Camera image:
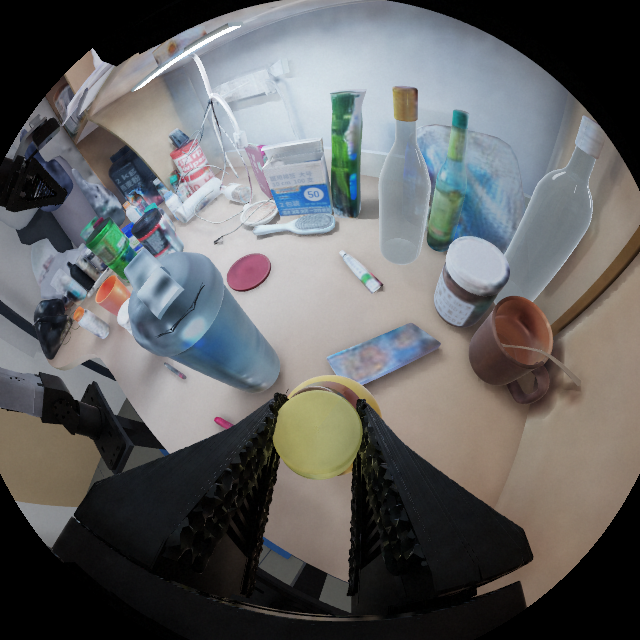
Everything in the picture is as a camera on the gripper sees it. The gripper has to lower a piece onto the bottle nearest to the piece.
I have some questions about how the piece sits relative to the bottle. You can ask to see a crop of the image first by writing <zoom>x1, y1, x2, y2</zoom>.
<zoom>240, 340, 440, 540</zoom>
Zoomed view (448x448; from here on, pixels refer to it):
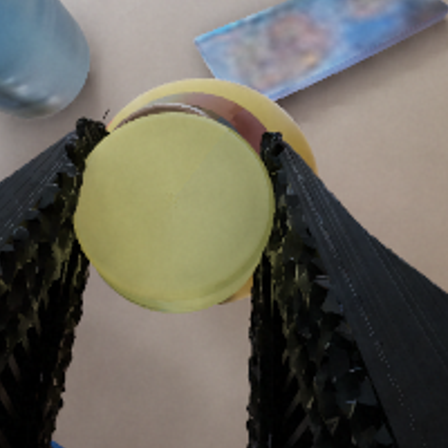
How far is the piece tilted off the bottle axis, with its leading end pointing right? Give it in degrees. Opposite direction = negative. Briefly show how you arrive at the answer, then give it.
Leading end at [176, 227]
10 mm back along its center line: [173, 212]
If it were straight, that would be at [164, 226]
The difference has a component of 8.5 px right
At about 6.43 px/mm, that's 8.5 / 6.43 = 1.3 mm
Its rear end leans asin(1.3 / 10) = 7° that way, so its leading end points left
Answer: -7
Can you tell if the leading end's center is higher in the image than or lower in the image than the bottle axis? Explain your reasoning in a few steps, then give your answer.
Leading end at [176, 227], bottle at [162, 167]
Gap along the axis ≈ 6.7 mm
Pushed straight on, it lands at [182, 227]
Its miss has a component of 60.4 px toward the bottom of the picture
Scale that way ≈ 5.25 px/mm
Offset = 60.4 / 5.25 = 11.5 mm
Answer: Lower
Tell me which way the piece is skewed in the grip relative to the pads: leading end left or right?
Right
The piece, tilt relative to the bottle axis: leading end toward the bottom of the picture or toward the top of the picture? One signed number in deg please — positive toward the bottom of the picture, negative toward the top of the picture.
13
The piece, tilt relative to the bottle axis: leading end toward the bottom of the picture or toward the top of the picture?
Down
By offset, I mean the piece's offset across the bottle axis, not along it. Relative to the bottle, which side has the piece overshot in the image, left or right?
Right
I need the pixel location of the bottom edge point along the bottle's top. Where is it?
[162, 233]
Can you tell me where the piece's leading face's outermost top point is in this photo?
[176, 146]
